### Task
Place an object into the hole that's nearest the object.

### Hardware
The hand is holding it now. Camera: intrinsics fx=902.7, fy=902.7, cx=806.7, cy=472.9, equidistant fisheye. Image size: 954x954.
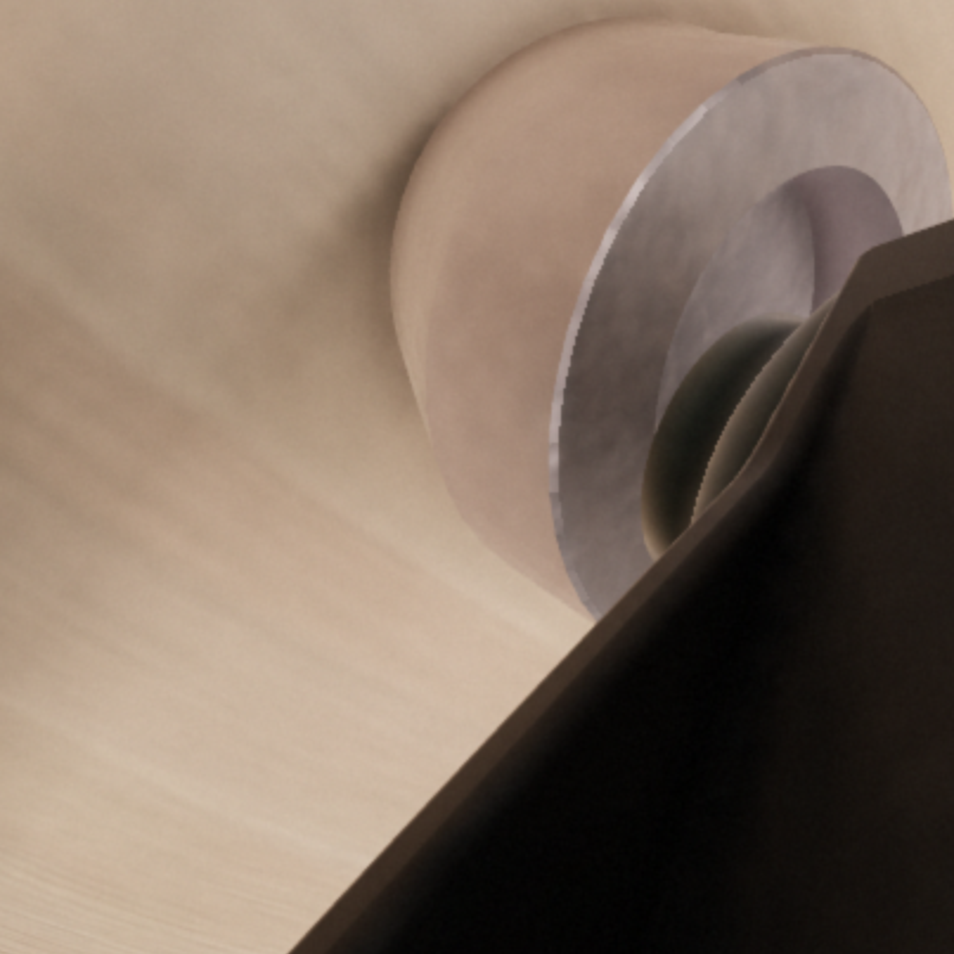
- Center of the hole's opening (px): [801, 370]
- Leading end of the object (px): [745, 452]
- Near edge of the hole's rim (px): [682, 311]
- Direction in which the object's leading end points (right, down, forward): [-0.79, -0.37, 0.48]
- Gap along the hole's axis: 17.0 mm
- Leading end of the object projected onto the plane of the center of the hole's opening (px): [643, 405]
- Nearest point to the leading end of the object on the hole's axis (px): [893, 406]

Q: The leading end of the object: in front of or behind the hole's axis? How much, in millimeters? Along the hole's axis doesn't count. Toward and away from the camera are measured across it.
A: 32.7 mm in front
